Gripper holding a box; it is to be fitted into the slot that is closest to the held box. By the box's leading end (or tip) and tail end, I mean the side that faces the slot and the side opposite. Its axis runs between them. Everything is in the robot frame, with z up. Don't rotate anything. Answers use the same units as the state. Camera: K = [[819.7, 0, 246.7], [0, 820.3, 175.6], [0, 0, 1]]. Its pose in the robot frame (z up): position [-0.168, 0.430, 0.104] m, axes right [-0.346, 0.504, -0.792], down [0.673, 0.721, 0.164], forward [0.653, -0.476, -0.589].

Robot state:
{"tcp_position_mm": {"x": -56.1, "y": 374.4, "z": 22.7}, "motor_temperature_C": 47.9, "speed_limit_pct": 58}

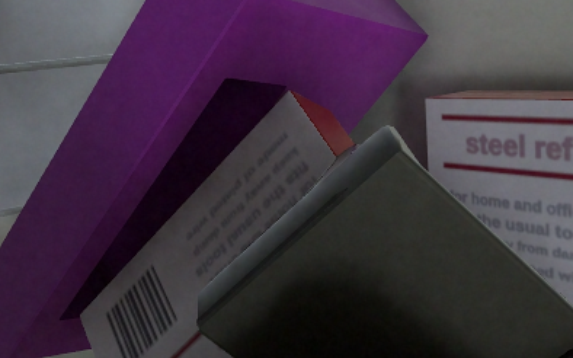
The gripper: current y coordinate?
374.4 mm

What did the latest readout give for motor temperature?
47.9 C

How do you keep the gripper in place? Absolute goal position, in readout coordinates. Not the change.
{"x": -56.1, "y": 374.4, "z": 22.7}

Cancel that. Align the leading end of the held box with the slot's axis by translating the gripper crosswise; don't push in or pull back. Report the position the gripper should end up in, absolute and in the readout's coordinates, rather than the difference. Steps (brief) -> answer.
Now at {"x": -56.1, "y": 374.4, "z": 22.7}
Move by {"x": 2.6, "y": 0.0, "z": 4.4}
x: -56.1 + 2.6 = -53.5
y: 374.4 + 0.0 = 374.4
z: 22.7 + 4.4 = 27.1
Final answer: {"x": -53.5, "y": 374.4, "z": 27.1}
